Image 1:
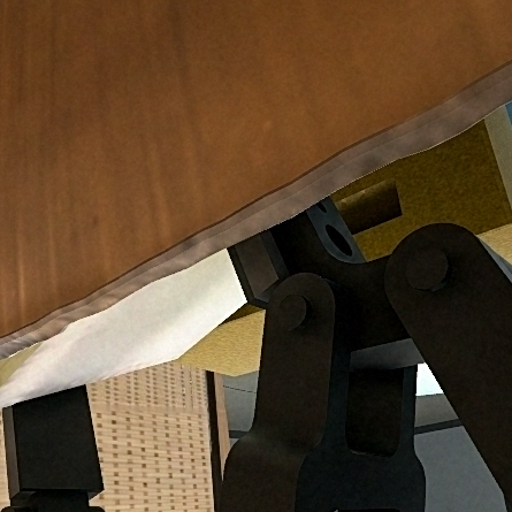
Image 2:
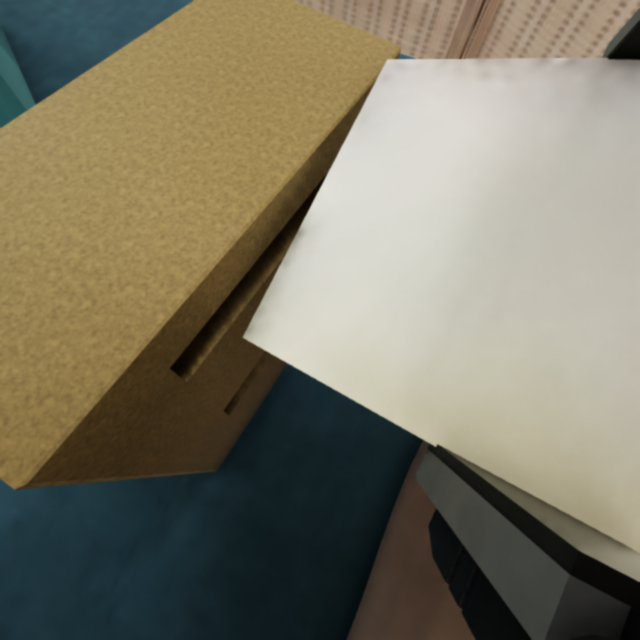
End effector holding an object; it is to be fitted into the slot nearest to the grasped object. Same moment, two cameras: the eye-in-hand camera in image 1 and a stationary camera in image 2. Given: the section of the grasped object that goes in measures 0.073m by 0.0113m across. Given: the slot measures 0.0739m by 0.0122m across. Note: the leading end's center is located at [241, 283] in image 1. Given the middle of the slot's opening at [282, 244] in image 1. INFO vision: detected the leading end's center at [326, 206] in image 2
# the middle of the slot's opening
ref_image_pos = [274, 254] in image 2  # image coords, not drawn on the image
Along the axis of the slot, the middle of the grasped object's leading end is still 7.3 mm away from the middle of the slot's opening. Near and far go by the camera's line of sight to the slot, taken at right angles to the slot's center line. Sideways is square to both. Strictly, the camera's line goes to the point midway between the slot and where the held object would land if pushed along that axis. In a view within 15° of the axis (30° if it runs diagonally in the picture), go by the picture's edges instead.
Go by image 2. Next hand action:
Tilt the object's rear end 9° down in the image and 17° away from the camera, pivoting on its leading end. Roll it 18° clockwise, as seen from its rear end. Move the object 16 mm down in the image and 3 mm away from the camera. Then push it straight in.
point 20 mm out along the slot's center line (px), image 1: [243, 222]
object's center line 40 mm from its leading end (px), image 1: [160, 291]
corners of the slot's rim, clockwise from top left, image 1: [192, 266], [393, 176], [402, 215], [195, 298]
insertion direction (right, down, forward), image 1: [0.67, 0.22, 0.71]
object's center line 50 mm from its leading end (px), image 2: [573, 267]
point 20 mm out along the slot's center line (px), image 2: [343, 291]
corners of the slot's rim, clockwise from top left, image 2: [347, 148], [341, 181], [186, 382], [169, 368]
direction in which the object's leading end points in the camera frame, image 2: [-0.82, -0.36, 0.45]
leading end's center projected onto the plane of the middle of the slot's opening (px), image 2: [300, 192]
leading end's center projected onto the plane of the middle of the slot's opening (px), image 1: [255, 289]
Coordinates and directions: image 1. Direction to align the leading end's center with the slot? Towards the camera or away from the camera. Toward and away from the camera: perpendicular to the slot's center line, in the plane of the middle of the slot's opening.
towards
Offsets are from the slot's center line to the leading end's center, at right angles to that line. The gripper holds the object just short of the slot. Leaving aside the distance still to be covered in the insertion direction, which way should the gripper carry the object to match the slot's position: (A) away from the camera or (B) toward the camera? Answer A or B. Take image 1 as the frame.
B
